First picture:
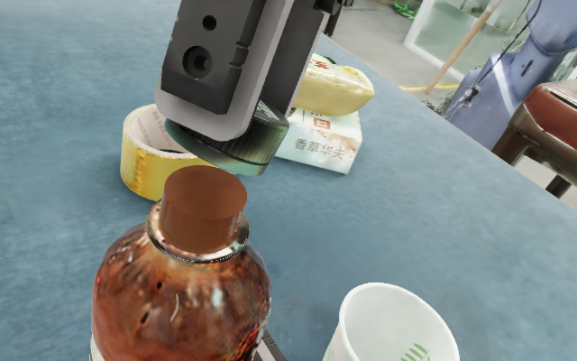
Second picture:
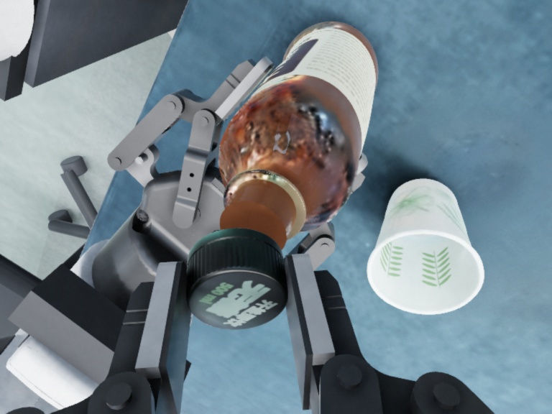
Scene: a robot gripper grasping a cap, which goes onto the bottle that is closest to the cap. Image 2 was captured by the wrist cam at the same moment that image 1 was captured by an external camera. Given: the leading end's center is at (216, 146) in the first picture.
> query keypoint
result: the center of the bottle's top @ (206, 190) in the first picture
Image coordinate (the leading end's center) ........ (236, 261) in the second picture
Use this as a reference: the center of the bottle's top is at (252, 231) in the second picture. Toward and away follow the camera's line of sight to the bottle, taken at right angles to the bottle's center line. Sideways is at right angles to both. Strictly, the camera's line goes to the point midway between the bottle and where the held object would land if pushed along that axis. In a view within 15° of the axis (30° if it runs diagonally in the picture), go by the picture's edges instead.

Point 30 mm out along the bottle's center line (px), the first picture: (222, 104)
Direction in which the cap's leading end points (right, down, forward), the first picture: [-0.48, 0.83, 0.28]
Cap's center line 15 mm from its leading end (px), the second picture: (236, 299)
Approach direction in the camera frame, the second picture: [0.28, -0.54, 0.79]
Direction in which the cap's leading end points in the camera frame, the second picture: [-0.09, -0.66, 0.75]
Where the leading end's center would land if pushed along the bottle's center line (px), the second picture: (252, 231)
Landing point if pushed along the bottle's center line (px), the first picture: (207, 190)
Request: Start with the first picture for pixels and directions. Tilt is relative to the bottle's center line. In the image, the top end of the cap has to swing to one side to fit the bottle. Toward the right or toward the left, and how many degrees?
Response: Toward the left, 15°
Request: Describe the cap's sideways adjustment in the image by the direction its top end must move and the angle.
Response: Left, 15°
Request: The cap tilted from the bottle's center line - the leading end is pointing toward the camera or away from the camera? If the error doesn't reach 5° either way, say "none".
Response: Toward
